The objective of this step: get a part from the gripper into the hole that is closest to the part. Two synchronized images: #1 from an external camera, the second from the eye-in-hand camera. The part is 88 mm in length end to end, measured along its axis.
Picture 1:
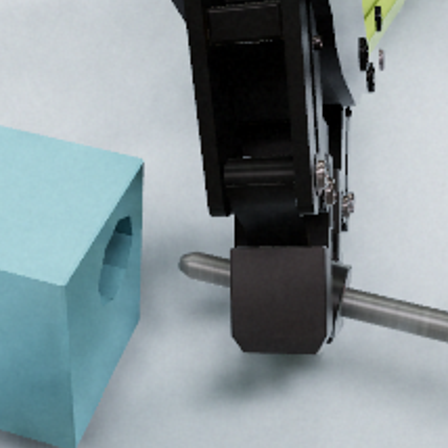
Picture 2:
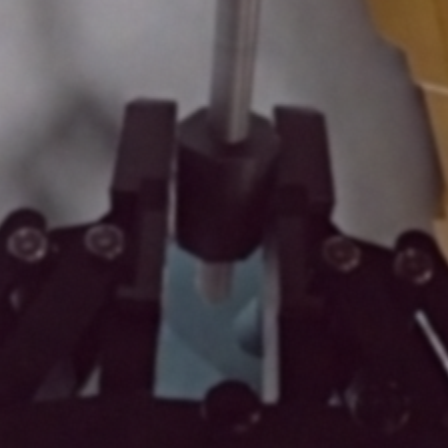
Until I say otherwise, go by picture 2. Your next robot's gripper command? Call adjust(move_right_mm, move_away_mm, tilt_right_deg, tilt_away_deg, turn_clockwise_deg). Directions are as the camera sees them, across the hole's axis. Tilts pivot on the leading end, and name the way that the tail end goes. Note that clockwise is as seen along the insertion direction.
adjust(12.0, 1.7, -8, 1, 0)
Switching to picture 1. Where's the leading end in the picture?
(180, 262)
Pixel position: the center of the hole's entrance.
(116, 260)
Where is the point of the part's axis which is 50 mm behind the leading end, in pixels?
(420, 320)
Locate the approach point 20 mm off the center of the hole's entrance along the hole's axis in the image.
(213, 285)
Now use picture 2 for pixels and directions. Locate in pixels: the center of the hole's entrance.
(284, 326)
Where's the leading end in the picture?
(213, 298)
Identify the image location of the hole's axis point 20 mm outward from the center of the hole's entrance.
(282, 245)
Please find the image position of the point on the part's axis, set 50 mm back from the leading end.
(235, 37)
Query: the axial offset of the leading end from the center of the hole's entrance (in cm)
1.0 cm
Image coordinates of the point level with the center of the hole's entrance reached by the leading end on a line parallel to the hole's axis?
(217, 338)
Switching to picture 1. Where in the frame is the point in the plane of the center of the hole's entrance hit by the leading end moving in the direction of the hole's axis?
(134, 250)
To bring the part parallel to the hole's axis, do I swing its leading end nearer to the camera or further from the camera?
Nearer
